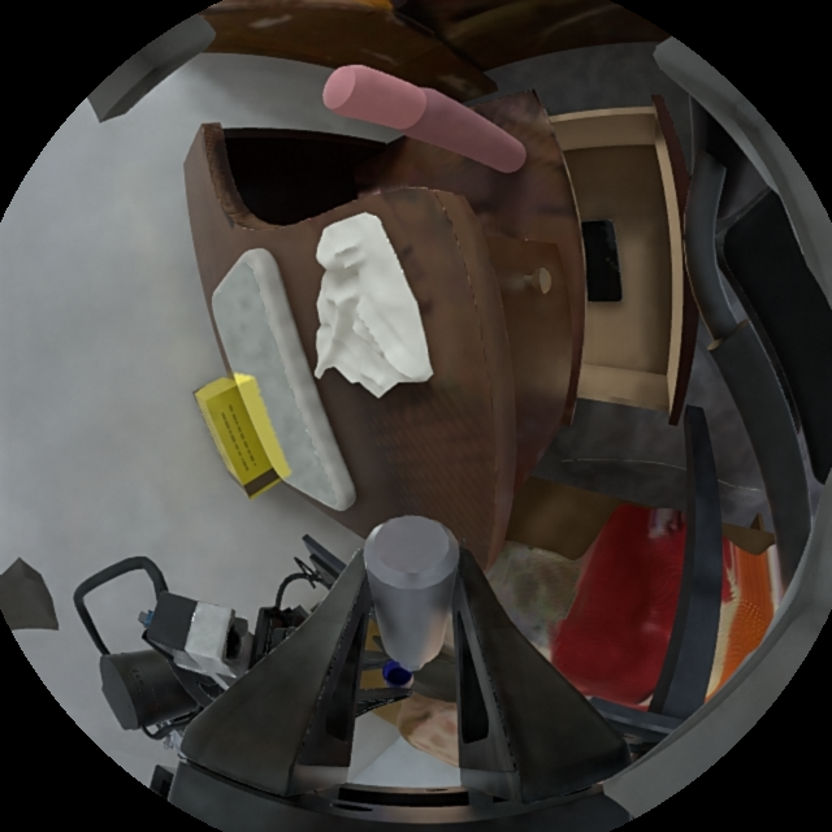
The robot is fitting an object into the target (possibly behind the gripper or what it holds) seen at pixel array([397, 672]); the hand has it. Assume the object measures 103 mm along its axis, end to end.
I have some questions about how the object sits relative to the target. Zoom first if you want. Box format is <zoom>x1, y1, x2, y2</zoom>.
<zoom>350, 580, 480, 710</zoom>
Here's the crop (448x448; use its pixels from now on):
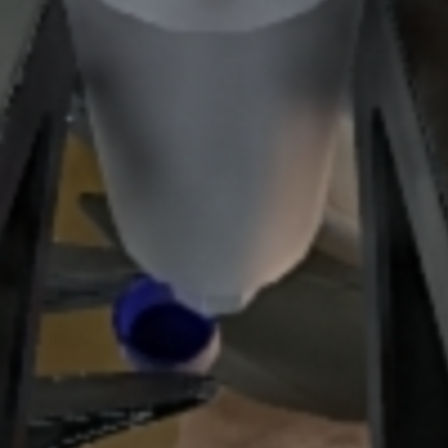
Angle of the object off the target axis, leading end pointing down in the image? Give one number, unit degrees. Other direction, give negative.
3.3
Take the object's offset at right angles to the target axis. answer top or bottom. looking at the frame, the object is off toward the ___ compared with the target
top
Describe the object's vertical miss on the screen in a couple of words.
Too far up
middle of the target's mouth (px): [164, 319]
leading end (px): [214, 276]
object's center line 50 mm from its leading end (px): [212, 150]
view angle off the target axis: 12.2°
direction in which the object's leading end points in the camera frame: [0.00, 0.88, 0.47]
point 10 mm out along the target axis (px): [162, 307]
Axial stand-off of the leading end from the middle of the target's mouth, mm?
Unclear from nearly end-on: roughly 16 to 38 mm. A look from the side would help.
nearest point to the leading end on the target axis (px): [158, 285]
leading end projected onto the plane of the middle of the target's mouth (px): [214, 311]
